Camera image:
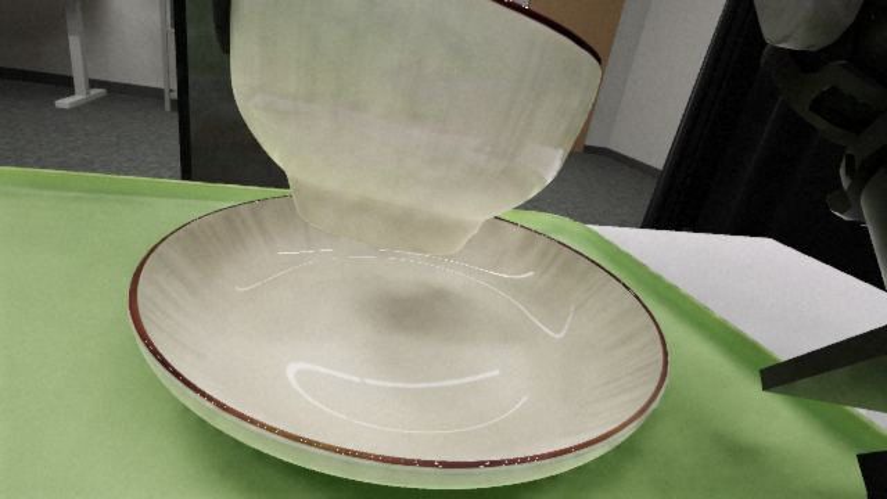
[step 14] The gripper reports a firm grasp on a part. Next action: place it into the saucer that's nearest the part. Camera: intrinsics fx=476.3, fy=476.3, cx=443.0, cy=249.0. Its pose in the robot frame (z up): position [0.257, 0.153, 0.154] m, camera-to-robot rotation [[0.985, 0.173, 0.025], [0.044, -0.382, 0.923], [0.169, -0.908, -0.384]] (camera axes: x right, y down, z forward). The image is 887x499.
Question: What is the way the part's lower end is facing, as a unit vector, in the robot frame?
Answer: [-0.07, -0.17, -0.98]
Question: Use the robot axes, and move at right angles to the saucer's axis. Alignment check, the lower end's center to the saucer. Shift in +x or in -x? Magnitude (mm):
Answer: +x, 14.4 mm
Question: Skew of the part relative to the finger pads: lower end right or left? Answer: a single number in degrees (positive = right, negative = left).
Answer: -3
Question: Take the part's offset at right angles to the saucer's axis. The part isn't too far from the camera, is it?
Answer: No, it isn't.
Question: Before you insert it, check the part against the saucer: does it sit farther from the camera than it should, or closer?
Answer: Closer
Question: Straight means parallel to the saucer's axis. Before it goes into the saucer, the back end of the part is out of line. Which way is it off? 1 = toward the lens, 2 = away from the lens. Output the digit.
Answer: 2
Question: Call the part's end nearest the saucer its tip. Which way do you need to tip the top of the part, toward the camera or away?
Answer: toward
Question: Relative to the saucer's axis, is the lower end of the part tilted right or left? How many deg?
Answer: left, 5°
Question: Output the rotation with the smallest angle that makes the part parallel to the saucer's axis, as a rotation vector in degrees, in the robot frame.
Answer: [10, -4, 0]
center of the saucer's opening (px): [416, 270]
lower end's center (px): [381, 227]
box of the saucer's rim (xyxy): [138, 193, 659, 459]
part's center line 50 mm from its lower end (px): [413, 82]
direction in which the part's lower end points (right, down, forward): [-0.24, 0.95, 0.22]
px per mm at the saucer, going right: 2.7
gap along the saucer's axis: 16.0 mm
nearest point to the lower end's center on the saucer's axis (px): [422, 230]
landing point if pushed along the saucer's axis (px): [376, 268]
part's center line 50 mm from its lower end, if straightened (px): [400, 78]
